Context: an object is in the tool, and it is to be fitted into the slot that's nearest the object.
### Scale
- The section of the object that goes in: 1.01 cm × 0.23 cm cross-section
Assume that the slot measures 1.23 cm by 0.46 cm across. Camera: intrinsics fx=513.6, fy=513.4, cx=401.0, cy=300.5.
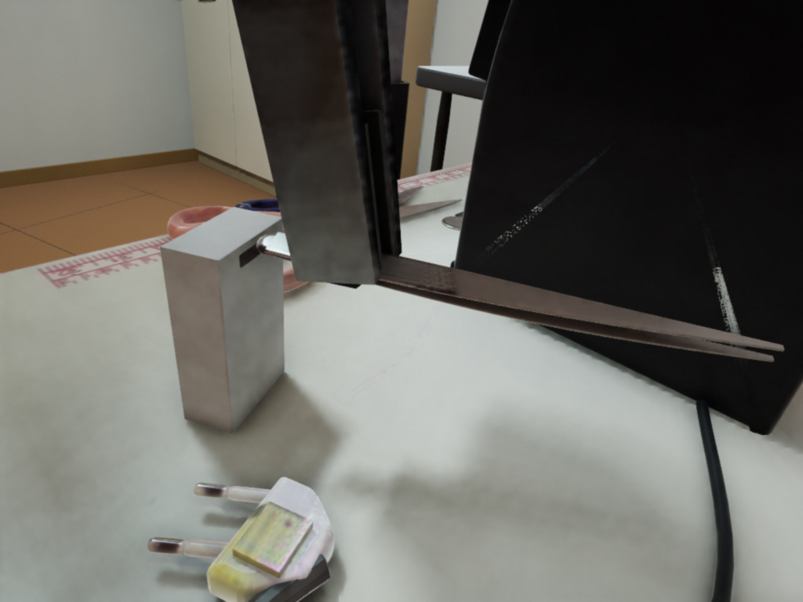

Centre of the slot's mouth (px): (250, 254)
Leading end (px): (258, 239)
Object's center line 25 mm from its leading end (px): (335, 257)
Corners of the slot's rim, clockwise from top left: (239, 255), (260, 240), (260, 253), (239, 269)
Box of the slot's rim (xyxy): [239, 240, 260, 269]
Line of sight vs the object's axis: 63°
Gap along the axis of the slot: 3 mm
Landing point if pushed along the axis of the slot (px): (250, 238)
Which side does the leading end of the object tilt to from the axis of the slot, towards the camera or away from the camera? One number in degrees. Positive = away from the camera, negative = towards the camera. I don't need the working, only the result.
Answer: -1
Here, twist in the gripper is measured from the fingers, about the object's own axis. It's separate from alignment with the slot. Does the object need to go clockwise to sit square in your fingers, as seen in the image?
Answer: Yes
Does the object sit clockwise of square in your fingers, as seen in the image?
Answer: No
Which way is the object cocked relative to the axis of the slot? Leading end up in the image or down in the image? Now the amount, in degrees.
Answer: 0°
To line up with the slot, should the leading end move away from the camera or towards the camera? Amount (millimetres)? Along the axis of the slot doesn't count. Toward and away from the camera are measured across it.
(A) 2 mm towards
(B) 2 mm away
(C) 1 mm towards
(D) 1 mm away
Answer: B
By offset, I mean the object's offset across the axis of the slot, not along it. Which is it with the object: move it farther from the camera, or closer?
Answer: Move it farther from the camera, 2 mm.
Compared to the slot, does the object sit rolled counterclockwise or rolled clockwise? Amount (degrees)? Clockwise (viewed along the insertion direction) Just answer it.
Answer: 17° counterclockwise
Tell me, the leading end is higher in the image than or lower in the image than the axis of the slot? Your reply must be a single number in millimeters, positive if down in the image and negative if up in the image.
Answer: -5
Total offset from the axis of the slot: 5 mm
